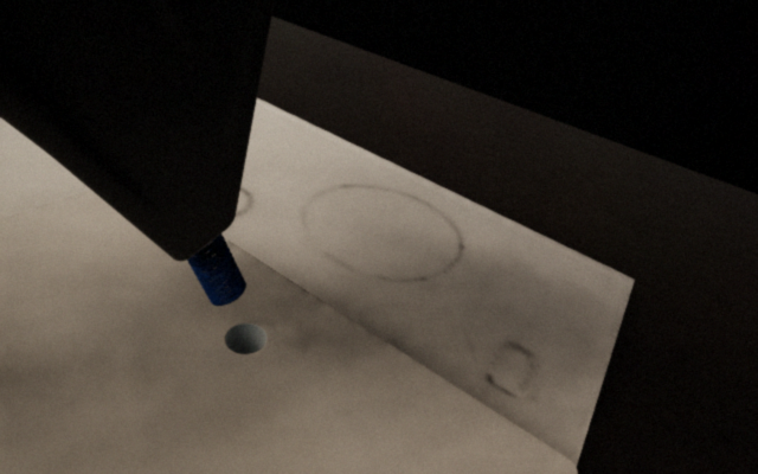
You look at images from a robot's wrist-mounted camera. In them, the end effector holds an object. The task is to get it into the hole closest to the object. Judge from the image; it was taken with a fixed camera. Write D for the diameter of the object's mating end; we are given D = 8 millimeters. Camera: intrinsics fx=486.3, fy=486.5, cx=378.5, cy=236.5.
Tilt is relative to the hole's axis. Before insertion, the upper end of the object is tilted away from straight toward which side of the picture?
Left
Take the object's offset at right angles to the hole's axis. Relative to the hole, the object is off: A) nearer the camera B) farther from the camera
A
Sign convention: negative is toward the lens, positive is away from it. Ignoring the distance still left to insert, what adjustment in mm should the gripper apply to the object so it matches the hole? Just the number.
1
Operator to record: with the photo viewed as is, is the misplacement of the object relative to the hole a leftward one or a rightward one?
Leftward
